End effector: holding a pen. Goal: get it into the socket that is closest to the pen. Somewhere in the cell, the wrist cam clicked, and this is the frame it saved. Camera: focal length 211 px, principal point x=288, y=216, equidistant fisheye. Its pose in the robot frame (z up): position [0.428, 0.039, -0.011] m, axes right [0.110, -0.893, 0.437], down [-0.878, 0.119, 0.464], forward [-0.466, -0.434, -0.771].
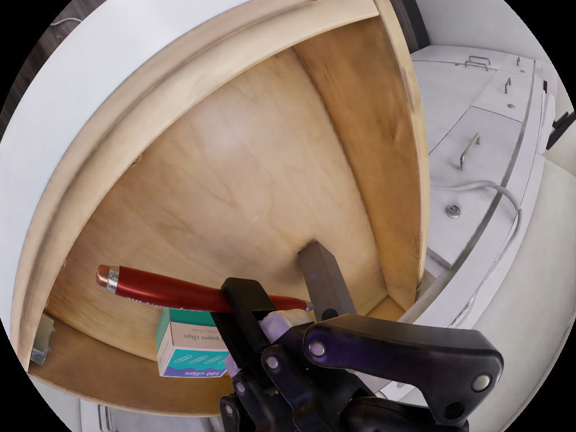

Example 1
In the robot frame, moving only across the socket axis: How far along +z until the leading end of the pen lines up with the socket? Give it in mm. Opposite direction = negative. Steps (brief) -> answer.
Move down in the image ≈ 3.5 mm, along [-0.62, 0.58, 0.52]
Move farther from the camera ≈ -2.2 mm, along [-0.38, 0.36, -0.85]
z: 3.5 × 0.52 + -2.2 × -0.85 = 3.7 mm
=> 3.7
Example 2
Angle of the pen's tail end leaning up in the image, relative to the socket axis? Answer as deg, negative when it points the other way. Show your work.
Leading end at x=312, y=306
50 mm back along its center line: x=265, y=304
If it were straight, that would be at x=268, y=289
The difference has a component of 15.5 px down in the image
At about 1.76 px/mm, that's 15.5 / 1.76 = 8.8 mm
Its tail end leans asin(8.8 / 50) = 10° that way, so its leading end points up in the image
=> -10
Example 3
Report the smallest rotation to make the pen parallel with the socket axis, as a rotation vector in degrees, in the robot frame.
[-5, 4, -8]
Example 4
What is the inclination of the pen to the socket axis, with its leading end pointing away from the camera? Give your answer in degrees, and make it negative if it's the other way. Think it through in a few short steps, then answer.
Leading end at x=312, y=306
50 mm back along its center line: x=265, y=304
If it were straight, that would be at x=268, y=289
The difference has a component of 1.5 px closer to the camera
At about 1.31 px/mm, that's 1.5 / 1.31 = 1.1 mm
Its tail end leans asin(1.1 / 50) = 1° that way, so its leading end points farther from the camera
=> 1
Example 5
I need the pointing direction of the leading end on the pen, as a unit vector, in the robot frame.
[-0.57, -0.81, -0.11]
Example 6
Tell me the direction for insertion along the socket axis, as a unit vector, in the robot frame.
[-0.68, -0.73, 0.00]
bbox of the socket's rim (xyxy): [321, 308, 337, 325]
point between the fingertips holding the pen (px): x=231, y=292
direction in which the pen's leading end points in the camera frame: [0.61, 0.35, 0.71]
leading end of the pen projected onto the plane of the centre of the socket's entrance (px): x=328, y=312
